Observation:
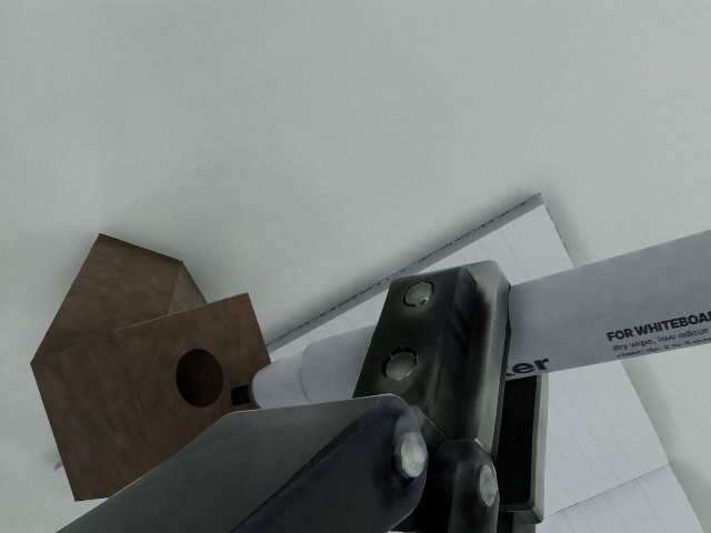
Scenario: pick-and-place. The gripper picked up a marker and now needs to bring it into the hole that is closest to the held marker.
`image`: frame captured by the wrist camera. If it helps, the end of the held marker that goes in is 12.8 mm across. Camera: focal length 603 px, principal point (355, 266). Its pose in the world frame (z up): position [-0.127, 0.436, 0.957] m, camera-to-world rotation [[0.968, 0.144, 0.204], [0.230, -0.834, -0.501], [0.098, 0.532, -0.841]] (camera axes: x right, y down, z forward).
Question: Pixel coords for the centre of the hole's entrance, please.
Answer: (200, 377)

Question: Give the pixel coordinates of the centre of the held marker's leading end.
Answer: (232, 397)

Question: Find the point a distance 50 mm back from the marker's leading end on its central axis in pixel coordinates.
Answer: (413, 355)

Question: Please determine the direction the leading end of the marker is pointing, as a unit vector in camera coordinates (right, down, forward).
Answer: [-0.84, 0.28, 0.48]

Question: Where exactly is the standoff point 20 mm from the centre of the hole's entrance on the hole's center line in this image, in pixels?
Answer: (258, 361)

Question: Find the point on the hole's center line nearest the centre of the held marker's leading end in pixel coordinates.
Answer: (203, 377)

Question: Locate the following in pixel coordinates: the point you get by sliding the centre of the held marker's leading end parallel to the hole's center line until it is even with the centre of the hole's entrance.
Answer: (230, 398)

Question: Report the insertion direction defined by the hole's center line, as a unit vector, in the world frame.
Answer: [-0.60, -0.69, -0.40]

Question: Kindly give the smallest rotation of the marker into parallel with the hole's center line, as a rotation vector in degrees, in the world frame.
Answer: [2, -4, 4]

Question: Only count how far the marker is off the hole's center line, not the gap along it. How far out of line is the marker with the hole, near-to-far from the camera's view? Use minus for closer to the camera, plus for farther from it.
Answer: +7 mm

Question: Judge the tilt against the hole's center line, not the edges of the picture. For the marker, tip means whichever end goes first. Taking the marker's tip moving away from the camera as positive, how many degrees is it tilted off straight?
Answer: -6°

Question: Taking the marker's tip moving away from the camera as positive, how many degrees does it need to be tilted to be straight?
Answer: 6°

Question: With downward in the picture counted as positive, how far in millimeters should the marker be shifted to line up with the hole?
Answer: -6 mm

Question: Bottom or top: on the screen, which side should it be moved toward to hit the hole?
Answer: top

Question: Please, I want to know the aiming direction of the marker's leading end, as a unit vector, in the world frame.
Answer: [-0.67, -0.66, -0.34]
